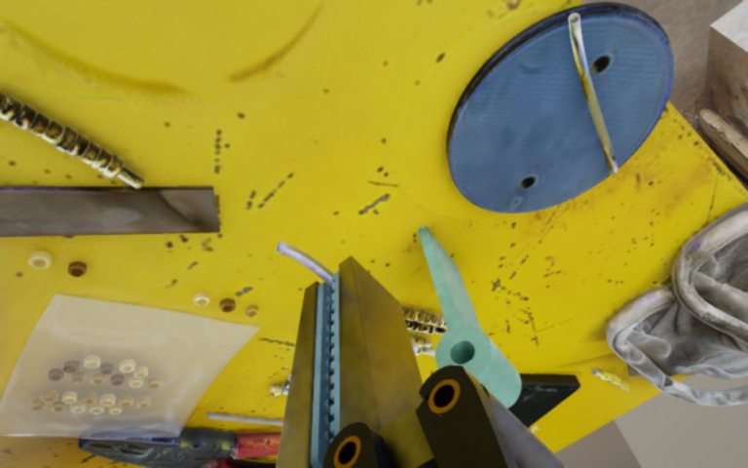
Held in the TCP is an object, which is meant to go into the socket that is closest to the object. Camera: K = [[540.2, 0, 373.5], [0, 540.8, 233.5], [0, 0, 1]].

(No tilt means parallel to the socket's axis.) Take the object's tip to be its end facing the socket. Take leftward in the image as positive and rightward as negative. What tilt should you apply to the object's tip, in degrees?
15.6°

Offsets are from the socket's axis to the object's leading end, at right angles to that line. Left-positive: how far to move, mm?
-7.2 mm

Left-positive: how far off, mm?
7.2 mm

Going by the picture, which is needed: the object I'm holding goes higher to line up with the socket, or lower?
higher

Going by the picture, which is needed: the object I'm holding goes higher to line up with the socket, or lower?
higher

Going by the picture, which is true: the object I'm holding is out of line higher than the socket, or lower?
lower

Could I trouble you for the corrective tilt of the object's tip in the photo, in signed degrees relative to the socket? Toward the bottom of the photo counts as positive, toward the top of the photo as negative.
-15.3°

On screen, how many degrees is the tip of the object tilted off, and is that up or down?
15.3°, down
